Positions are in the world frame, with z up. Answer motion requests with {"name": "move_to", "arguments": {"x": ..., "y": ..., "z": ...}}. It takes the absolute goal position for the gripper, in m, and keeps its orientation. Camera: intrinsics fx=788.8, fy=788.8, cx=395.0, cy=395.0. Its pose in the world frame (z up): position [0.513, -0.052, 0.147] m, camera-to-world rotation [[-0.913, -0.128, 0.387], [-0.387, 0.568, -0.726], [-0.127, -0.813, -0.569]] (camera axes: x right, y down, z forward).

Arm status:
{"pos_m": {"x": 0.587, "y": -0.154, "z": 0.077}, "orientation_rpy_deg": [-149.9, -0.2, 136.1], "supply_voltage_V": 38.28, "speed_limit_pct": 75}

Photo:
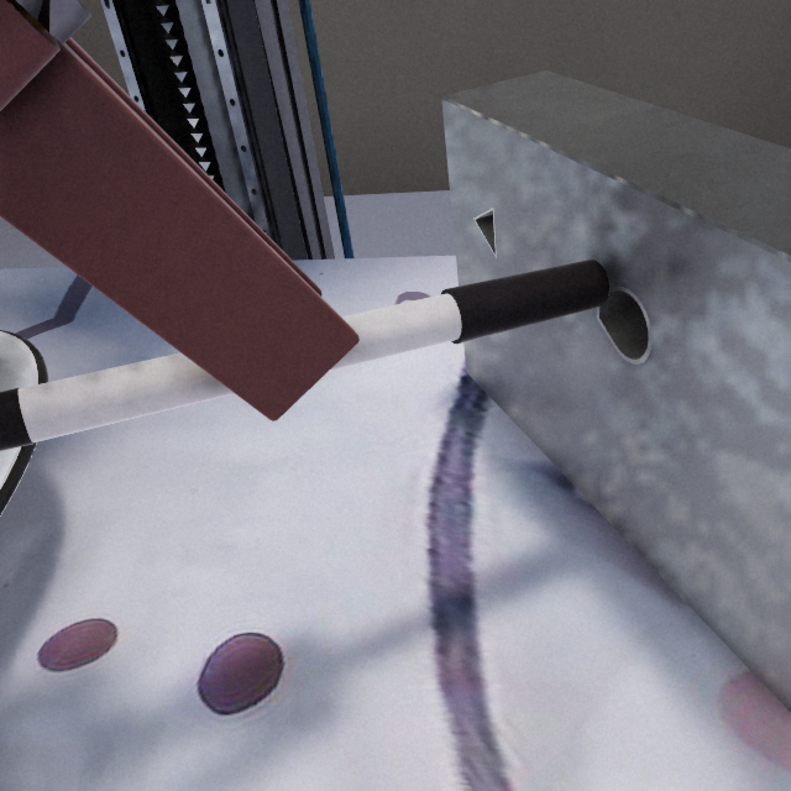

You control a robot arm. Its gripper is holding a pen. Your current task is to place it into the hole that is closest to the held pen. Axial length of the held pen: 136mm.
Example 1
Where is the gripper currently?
{"x": 0.587, "y": -0.154, "z": 0.077}

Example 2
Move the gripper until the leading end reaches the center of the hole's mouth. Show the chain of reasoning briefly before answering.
Now at {"x": 0.587, "y": -0.154, "z": 0.077}
Move by {"x": -0.007, "y": 0.004, "z": -0.007}
x: 0.587 - 0.007 = 0.580
y: -0.154 + 0.004 = -0.150
z: 0.077 - 0.007 = 0.070
Answer: {"name": "move_to", "arguments": {"x": 0.580, "y": -0.150, "z": 0.070}}
